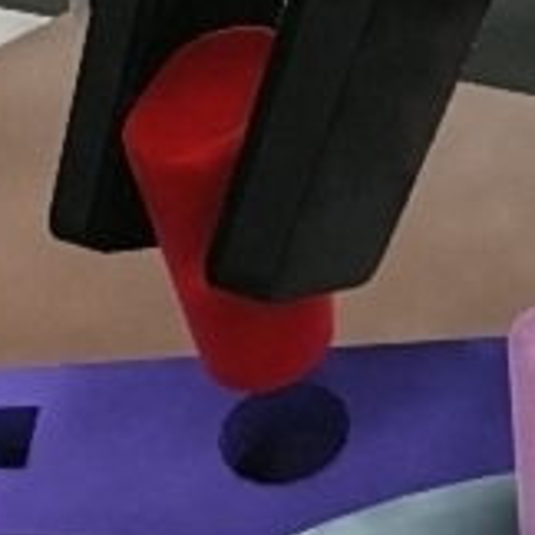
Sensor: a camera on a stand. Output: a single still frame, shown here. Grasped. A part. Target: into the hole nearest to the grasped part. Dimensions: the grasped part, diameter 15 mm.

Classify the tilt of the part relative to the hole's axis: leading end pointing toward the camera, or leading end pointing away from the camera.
Away
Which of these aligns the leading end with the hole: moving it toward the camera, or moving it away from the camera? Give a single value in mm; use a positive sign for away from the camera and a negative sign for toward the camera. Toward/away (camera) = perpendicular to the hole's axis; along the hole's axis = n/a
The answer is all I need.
-1.7
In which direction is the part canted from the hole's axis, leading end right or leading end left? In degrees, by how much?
Right, 2°
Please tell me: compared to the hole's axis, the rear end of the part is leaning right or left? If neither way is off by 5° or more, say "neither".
neither
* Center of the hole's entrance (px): (282, 432)
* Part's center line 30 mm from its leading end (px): (224, 170)
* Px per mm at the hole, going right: 8.1
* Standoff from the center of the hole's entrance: 18.1 mm
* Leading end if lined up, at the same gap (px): (269, 355)
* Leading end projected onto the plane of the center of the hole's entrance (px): (279, 422)
